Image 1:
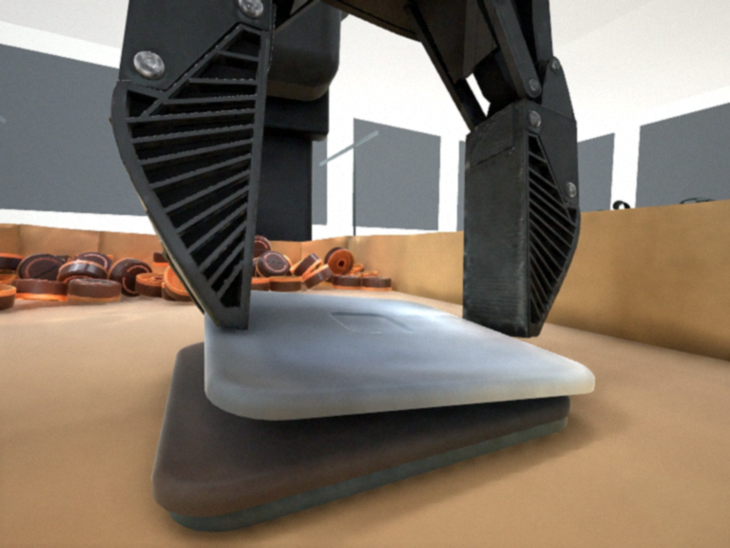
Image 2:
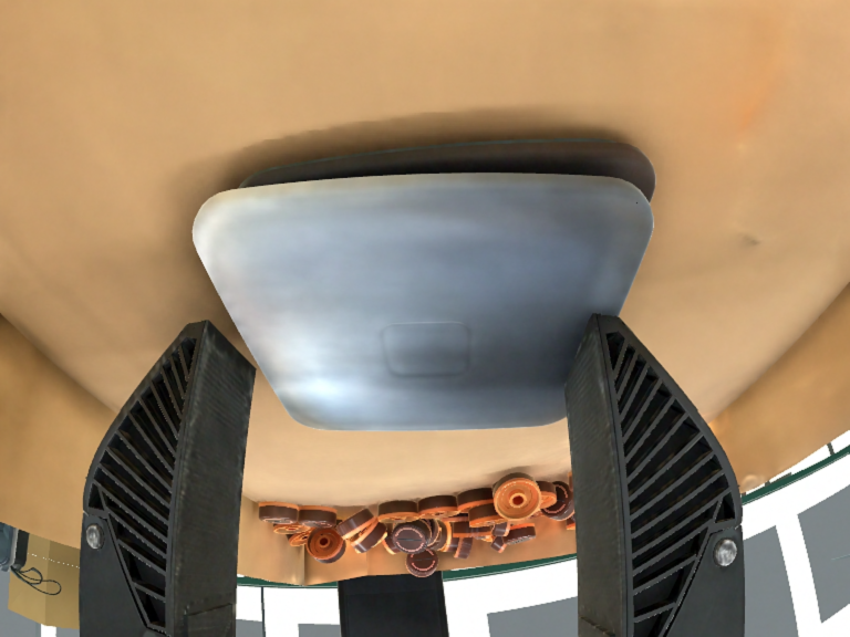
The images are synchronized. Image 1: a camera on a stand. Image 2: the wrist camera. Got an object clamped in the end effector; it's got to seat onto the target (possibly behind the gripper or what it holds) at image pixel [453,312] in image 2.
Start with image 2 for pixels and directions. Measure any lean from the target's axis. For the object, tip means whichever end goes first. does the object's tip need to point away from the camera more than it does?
no

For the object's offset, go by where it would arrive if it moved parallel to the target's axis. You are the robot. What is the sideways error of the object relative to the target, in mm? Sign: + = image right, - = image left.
-6.3 mm

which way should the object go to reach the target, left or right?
right

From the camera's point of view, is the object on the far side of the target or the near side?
The near side

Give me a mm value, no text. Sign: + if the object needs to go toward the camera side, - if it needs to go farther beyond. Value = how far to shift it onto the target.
-1.0

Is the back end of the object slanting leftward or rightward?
It slants leftward.
